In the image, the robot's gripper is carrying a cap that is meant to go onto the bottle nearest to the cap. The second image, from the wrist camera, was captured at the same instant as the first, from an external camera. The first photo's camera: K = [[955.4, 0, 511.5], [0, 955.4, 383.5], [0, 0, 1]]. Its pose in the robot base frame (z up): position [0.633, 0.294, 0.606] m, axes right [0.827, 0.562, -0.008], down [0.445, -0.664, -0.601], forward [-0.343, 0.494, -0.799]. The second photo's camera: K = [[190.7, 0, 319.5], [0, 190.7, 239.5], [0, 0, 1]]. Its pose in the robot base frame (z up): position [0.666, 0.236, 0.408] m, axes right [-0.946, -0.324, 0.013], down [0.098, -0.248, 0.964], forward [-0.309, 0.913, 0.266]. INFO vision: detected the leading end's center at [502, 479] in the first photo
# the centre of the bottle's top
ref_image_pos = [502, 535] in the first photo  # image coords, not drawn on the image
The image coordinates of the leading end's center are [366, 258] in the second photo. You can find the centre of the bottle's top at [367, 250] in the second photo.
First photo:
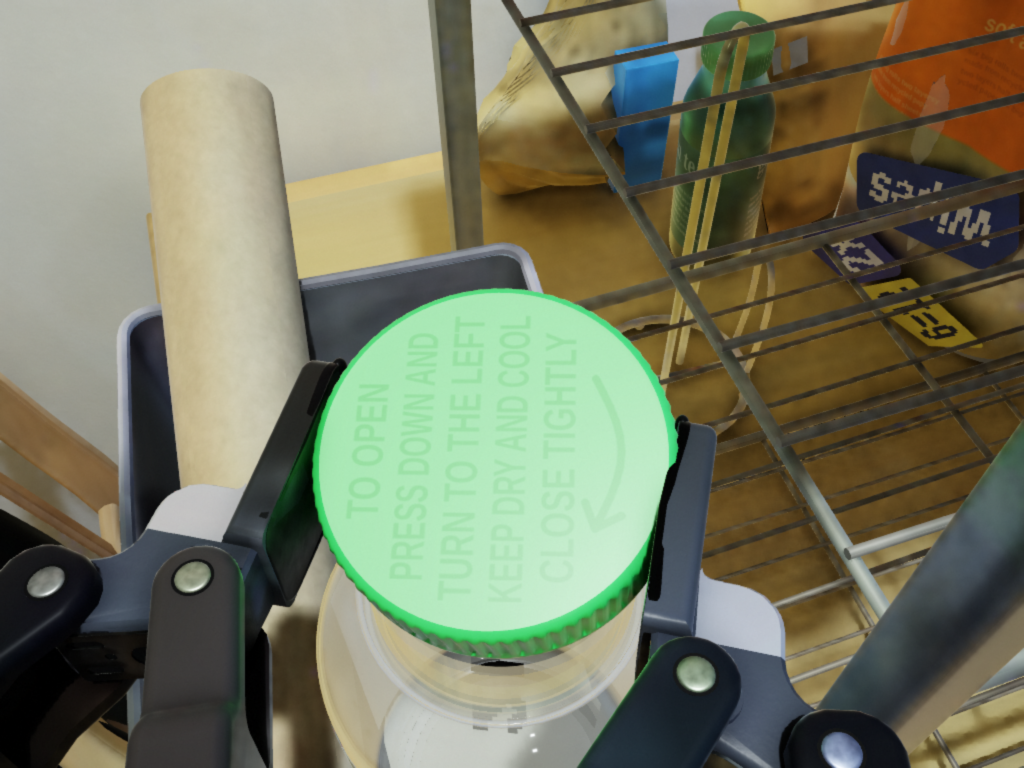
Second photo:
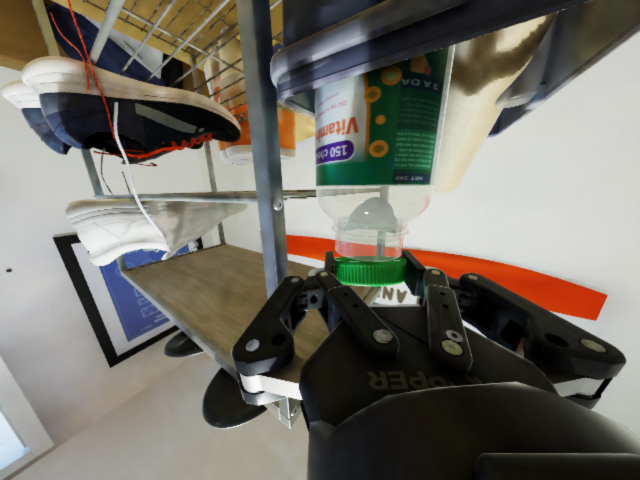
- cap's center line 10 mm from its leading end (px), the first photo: [496, 463]
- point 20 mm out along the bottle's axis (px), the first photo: [500, 475]
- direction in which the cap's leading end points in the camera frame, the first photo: [0.09, 0.36, 0.93]
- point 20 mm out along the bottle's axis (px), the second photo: [365, 273]
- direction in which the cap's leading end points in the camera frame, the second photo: [-0.02, -1.00, 0.02]
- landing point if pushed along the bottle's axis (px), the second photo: [367, 247]
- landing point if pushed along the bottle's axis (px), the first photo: [503, 506]

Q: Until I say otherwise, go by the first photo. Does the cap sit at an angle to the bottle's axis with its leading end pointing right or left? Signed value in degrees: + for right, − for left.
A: +5

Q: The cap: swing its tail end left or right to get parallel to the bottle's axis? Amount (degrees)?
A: 5 deg right

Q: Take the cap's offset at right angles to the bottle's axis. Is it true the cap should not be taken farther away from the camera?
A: Yes

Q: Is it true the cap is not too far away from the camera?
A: No

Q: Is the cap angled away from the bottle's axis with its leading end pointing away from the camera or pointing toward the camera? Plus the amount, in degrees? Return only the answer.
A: 16 deg away

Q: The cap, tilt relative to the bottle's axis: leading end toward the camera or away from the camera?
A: away

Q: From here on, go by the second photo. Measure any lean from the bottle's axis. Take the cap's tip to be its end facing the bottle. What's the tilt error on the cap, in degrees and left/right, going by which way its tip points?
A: 5° left

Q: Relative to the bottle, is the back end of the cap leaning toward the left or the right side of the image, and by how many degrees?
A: Toward the right side, 5 degrees
